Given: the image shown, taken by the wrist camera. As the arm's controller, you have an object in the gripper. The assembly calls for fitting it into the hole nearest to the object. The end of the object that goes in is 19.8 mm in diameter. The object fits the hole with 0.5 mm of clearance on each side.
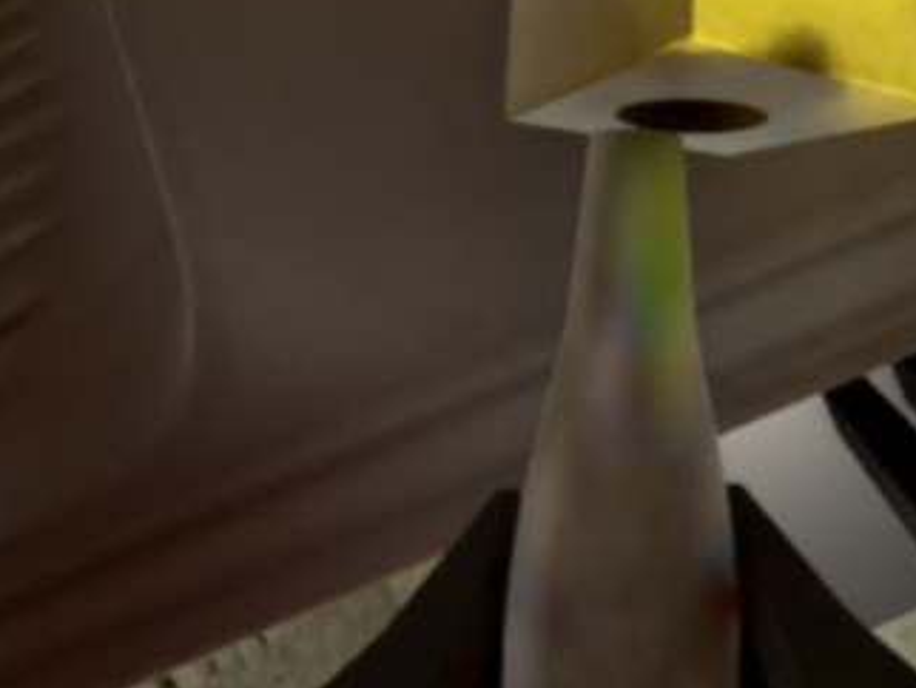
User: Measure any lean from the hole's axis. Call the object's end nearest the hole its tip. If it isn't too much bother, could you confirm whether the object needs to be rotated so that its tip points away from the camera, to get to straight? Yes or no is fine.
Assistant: Yes
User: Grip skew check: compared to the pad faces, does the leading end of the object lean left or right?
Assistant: Right
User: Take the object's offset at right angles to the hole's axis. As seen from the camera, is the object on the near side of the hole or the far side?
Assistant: near
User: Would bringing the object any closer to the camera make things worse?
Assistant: Yes
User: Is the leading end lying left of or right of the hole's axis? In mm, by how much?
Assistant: Left, 7.2 mm
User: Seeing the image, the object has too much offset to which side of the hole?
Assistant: The left
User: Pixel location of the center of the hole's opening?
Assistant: [691, 118]
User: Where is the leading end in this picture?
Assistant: [636, 133]
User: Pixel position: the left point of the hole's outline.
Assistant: [614, 115]
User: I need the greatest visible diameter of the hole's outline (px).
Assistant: 154 px
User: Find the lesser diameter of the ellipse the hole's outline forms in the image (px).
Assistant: 35 px
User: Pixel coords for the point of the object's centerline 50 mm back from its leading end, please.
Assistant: [625, 526]
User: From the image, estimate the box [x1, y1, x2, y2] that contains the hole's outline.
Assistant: [615, 98, 769, 133]
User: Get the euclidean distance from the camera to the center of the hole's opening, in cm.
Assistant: 9.8 cm
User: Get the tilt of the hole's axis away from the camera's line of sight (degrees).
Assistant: 77°
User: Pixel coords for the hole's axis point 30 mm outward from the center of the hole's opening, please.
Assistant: [685, 343]
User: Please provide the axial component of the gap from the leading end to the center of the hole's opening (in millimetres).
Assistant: 3.3 mm
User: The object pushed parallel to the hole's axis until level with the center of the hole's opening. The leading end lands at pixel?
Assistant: [637, 109]
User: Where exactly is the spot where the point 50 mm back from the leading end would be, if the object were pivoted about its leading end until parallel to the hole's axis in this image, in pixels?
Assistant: [621, 541]
